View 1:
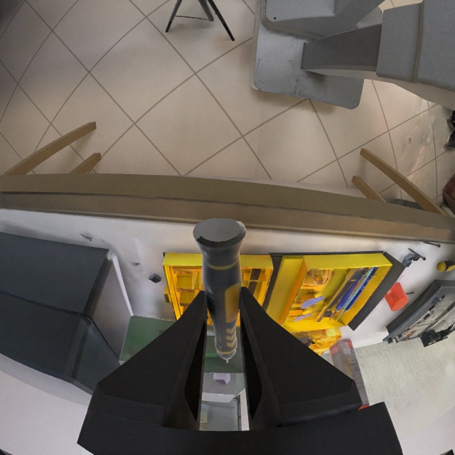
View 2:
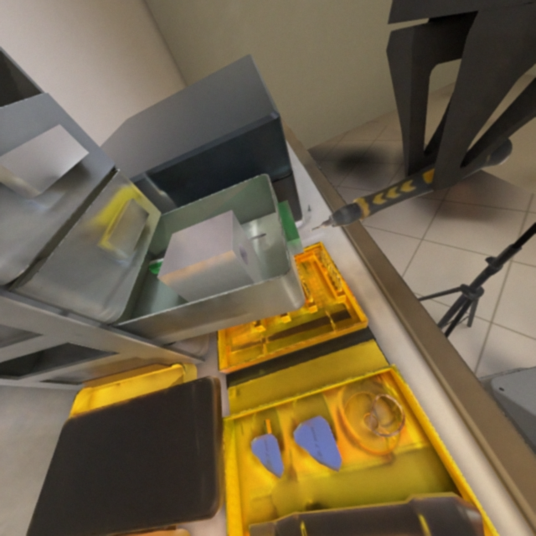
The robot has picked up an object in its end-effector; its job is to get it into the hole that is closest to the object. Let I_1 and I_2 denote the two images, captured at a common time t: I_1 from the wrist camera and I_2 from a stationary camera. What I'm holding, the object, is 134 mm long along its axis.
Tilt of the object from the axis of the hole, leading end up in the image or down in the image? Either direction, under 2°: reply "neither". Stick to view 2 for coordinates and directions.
down
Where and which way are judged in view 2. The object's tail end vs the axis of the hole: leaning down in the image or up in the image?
up
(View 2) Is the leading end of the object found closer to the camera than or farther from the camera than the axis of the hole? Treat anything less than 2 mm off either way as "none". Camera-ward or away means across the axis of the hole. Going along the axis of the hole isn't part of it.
none
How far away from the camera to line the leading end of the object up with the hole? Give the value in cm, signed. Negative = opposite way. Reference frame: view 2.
-0.05
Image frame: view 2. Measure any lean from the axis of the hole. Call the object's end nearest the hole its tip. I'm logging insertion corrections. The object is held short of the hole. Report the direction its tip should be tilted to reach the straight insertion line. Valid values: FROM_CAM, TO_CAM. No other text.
FROM_CAM
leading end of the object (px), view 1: (227, 362)
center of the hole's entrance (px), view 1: (221, 377)
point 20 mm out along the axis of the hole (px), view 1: (223, 372)
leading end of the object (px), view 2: (309, 231)
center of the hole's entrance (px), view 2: (243, 254)
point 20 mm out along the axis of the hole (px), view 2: (269, 245)
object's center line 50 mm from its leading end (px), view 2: (376, 202)
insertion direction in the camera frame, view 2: [-0.94, 0.32, 0.16]
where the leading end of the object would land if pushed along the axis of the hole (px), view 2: (244, 254)
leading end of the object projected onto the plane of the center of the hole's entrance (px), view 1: (221, 376)
